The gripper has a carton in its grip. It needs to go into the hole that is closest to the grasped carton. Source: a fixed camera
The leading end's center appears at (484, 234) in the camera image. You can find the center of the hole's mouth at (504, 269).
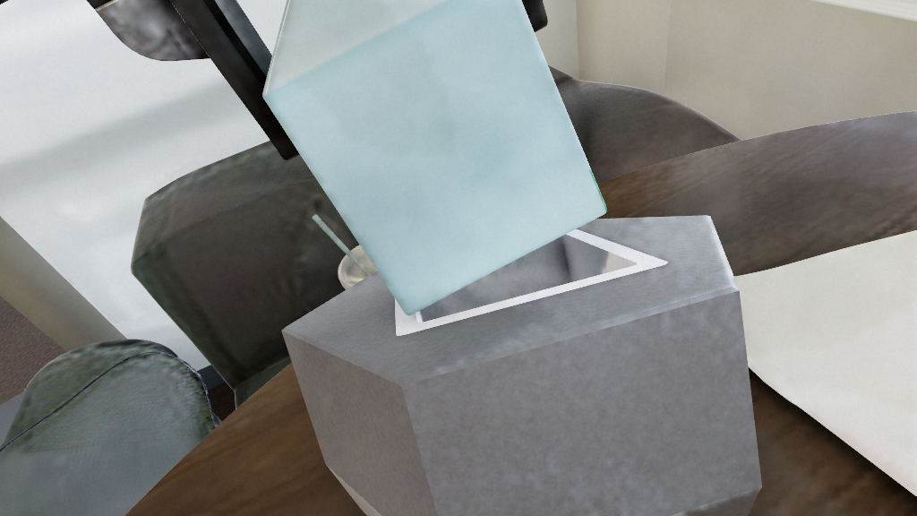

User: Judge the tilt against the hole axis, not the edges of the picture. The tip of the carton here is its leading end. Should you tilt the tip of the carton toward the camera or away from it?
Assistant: toward
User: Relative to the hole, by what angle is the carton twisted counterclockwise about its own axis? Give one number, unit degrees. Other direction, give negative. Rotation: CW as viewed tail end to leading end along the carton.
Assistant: -1
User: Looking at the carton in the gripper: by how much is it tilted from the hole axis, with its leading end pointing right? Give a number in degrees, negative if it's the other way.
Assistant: 14
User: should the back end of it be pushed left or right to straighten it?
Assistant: right
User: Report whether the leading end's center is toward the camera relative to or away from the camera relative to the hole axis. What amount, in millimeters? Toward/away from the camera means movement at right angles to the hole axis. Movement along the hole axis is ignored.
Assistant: 0 mm
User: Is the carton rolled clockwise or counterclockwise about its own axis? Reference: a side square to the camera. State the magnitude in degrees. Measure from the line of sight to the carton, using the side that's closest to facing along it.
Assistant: Counterclockwise, 4°
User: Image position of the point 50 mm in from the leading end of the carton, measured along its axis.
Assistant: (390, 53)
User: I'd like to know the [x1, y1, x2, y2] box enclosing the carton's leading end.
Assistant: [396, 173, 610, 322]
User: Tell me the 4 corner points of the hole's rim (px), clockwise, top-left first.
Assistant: (407, 272), (561, 232), (639, 263), (417, 324)
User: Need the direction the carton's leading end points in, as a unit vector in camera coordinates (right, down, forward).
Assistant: [0.45, 0.81, 0.37]
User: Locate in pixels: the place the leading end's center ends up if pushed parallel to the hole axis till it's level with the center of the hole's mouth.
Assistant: (492, 271)
